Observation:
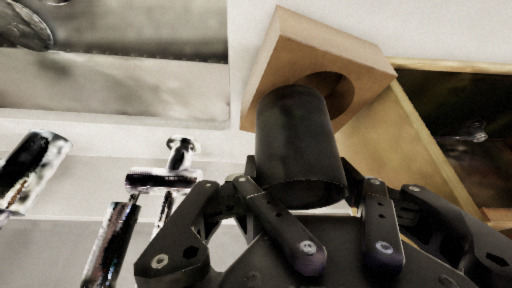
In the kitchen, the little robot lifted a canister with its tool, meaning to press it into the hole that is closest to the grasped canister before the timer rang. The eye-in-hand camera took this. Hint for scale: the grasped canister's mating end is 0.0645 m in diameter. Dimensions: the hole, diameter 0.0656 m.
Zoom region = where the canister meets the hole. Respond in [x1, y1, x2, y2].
[180, 0, 400, 220]
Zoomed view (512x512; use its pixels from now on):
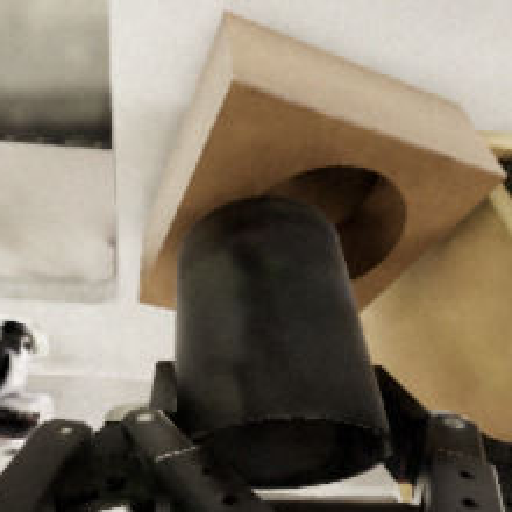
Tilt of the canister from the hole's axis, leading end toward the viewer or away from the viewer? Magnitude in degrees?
1° toward
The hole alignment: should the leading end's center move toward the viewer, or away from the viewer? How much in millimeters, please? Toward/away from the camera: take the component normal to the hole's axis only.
1 mm toward
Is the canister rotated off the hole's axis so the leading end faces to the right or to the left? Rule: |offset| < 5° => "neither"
neither
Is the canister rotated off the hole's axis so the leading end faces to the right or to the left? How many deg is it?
1° right
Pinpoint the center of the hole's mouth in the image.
[316, 239]
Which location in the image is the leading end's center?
[255, 257]
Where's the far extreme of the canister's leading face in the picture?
[267, 303]
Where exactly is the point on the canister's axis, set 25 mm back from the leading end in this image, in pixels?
[261, 306]
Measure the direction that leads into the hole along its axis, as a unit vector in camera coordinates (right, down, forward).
[0.00, -0.82, 0.57]
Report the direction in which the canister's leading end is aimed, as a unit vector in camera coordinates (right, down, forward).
[0.01, -0.83, 0.56]
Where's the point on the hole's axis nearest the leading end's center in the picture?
[317, 242]
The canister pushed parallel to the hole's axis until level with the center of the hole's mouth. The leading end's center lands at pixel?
[255, 253]
